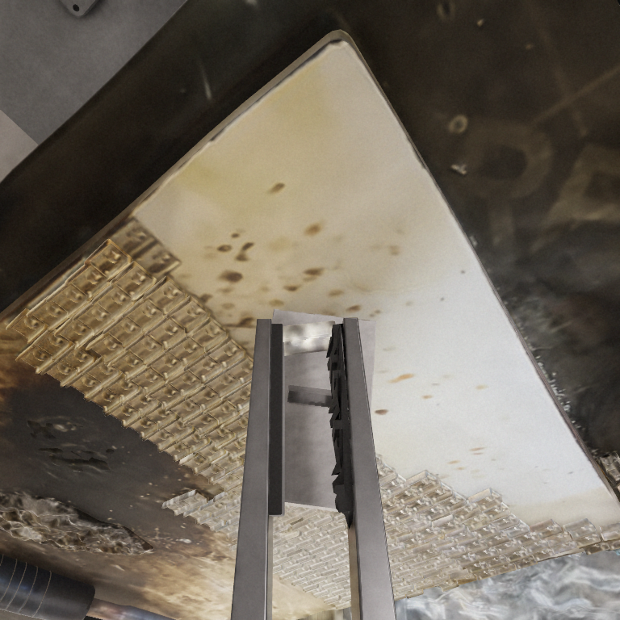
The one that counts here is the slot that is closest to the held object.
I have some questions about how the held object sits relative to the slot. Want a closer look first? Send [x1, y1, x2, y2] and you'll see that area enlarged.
[250, 330, 380, 460]
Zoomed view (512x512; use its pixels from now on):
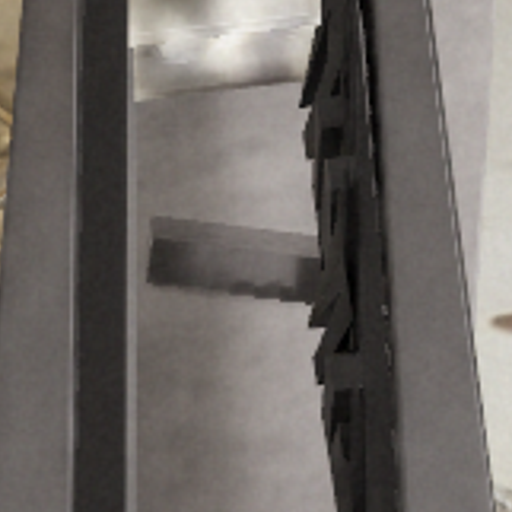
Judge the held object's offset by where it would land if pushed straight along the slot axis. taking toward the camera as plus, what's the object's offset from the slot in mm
-6 mm
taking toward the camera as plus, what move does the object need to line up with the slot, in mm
+6 mm
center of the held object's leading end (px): (223, 65)
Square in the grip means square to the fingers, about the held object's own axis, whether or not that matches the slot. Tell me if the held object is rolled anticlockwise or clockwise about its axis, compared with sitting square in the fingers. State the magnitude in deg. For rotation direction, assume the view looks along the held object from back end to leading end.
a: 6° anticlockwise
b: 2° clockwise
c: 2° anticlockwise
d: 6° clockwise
a
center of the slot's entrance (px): (241, 260)
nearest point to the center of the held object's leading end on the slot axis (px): (253, 145)
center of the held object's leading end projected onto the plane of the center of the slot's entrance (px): (217, 192)
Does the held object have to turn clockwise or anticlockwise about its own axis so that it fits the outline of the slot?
clockwise
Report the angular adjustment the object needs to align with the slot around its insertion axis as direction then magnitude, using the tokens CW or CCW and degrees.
CW 14
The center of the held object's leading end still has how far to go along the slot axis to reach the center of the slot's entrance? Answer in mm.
Hard to tell when looking along the axis: about 30 to 48 mm. A look from the side would settle it.
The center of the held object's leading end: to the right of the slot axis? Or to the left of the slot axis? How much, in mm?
3 mm left
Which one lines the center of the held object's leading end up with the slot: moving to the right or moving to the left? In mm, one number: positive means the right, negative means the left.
3
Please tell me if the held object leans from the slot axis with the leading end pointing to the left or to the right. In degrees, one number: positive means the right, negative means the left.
0
